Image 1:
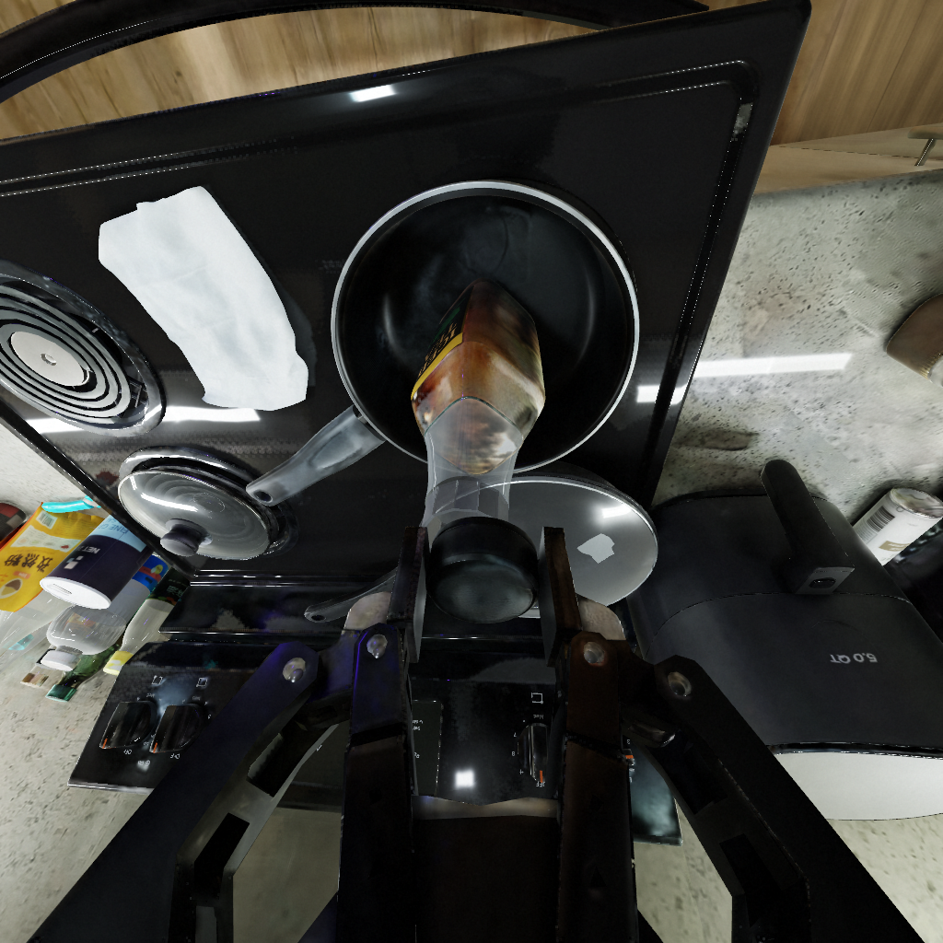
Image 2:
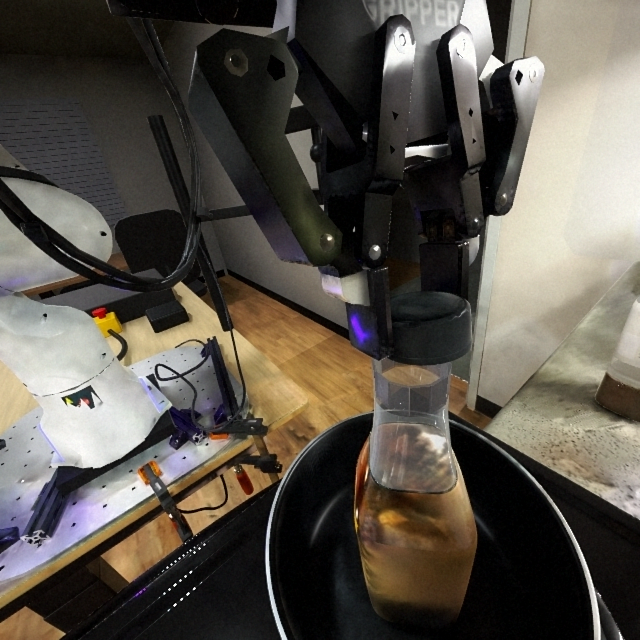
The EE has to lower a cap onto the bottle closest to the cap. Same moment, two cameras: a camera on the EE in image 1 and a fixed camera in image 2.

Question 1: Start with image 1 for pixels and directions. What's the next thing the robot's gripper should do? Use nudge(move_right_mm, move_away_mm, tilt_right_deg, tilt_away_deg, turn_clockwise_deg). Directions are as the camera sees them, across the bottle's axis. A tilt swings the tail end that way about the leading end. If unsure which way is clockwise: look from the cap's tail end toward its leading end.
nudge(-8.1, 0.4, 0, 8, 0)
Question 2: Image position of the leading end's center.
(484, 551)
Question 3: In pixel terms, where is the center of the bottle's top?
(464, 537)
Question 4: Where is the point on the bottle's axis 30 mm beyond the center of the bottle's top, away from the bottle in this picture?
(456, 610)
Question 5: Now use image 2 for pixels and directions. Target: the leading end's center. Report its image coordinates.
(422, 343)
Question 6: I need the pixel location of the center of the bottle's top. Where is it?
(409, 361)
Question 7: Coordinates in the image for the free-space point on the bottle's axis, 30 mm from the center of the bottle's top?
(409, 302)
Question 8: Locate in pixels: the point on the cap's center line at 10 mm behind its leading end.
(421, 324)
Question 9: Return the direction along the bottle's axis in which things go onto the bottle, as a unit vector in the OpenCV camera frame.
[0.15, 0.87, 0.47]
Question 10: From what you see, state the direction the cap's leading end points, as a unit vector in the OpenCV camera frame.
[0.20, 0.91, 0.36]
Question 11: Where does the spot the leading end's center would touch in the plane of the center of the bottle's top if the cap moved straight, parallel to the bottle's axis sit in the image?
(422, 354)
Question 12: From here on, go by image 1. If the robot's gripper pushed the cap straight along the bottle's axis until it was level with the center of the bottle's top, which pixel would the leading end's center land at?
(485, 538)
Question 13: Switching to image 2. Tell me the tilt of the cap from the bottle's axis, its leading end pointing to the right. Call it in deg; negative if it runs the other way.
5
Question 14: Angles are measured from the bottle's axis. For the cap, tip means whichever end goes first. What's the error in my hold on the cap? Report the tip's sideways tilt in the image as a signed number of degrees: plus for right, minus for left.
5°
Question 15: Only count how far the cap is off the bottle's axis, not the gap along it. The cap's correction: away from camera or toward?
Toward the camera.
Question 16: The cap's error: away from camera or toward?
Away from the camera.
